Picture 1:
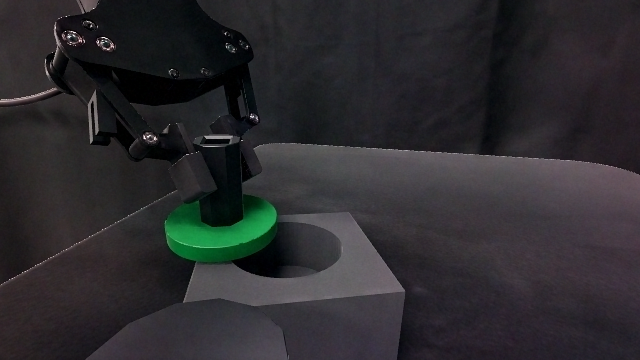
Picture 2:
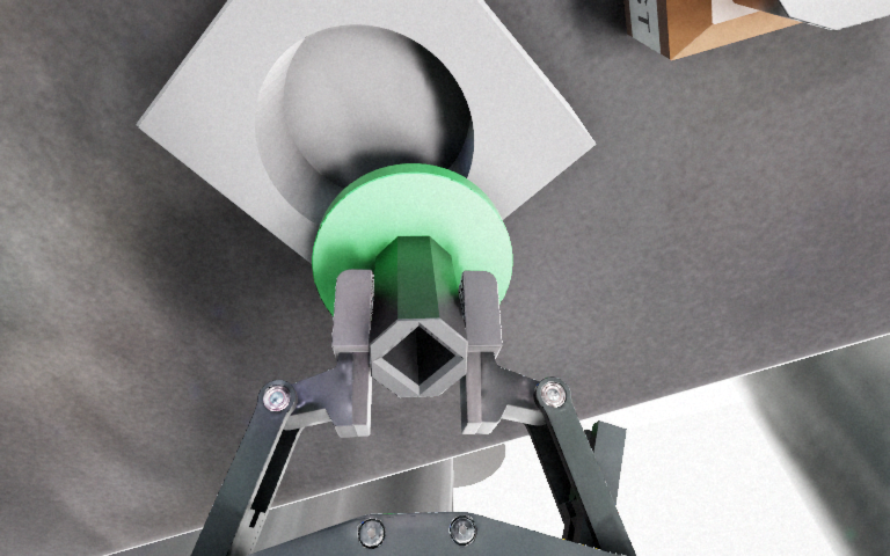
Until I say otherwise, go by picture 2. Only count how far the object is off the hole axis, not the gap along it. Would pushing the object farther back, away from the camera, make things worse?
Yes
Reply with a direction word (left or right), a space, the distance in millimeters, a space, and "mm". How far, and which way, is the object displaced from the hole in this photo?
right 18.8 mm
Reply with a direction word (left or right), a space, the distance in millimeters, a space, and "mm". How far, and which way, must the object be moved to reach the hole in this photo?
left 18.8 mm
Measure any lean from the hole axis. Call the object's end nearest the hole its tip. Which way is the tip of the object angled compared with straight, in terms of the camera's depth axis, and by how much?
Away from the camera, 5°
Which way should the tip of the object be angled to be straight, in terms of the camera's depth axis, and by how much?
Toward the camera, 5°
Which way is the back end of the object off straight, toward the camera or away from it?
Toward the camera, by 5°.
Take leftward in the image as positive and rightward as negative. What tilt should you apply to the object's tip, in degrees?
-4°
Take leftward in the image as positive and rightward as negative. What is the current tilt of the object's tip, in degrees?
4°
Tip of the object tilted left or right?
Left
